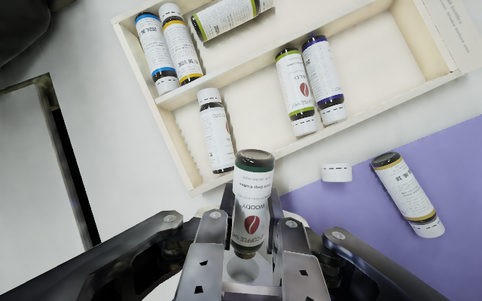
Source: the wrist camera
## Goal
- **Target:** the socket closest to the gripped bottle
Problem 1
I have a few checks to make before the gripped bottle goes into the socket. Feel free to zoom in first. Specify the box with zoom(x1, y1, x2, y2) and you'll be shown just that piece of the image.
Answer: zoom(120, 91, 330, 301)
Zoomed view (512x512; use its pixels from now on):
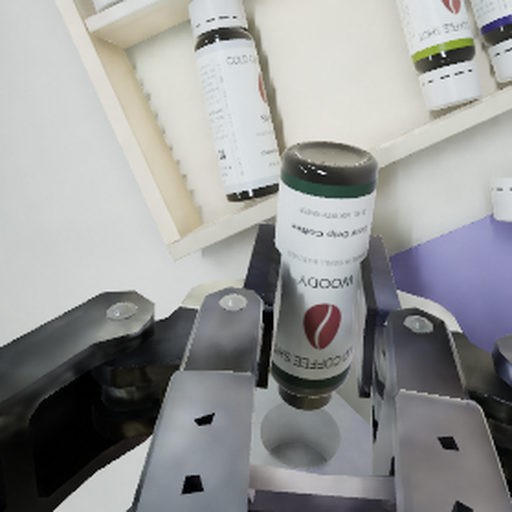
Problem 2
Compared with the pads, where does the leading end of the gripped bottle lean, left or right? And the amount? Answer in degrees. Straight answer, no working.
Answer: Left, 1°
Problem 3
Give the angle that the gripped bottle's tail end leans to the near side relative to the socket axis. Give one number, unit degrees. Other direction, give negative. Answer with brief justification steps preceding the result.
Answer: If it were straight, the gripped bottle would be seen about 48° from end-on
It's seen about 46° from end-on
Its tail end leans 48 - 46 = 2° to the near side, so its leading end points to the far side
Answer: 2
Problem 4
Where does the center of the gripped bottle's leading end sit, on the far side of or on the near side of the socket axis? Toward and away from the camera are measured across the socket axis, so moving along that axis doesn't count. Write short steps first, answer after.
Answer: Leading end at (305,387), socket at (300,431)
Gap along the axis ≈ 22.2 mm
Pushed straight in, it lands at (298,449)
Its miss has a component of 18.1 px to the near side
Scale that way ≈ 2.82 px/mm
Offset = 18.1 / 2.82 = 6.4 mm
Answer: Near side
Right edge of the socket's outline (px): (340,438)
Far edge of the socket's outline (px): (303,400)
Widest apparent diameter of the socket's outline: 81 px
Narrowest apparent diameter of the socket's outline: 67 px
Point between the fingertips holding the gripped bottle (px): (317,260)
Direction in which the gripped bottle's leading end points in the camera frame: [-0.08, 0.95, 0.29]
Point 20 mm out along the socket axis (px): (306,377)
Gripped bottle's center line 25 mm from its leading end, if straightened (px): (314,310)
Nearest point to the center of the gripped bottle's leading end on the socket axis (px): (307,371)
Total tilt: 2°
